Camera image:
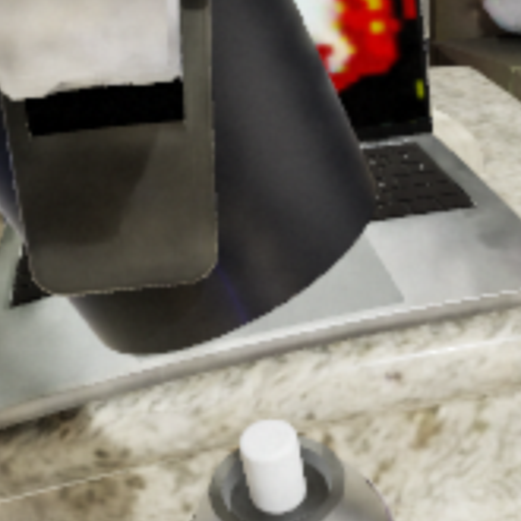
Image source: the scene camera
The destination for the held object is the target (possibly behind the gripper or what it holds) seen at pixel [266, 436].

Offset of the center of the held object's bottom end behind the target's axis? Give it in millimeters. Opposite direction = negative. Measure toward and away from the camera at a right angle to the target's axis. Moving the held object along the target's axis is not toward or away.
0

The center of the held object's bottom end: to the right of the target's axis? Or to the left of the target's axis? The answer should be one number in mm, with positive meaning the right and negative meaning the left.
0

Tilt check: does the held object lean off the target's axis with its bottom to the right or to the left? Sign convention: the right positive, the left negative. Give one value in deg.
17

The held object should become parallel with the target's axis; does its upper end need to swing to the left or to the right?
Right

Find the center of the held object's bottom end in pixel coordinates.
(228, 245)

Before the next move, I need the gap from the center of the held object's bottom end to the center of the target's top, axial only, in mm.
44 mm

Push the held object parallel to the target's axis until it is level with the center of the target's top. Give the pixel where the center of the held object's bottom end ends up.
(266, 438)
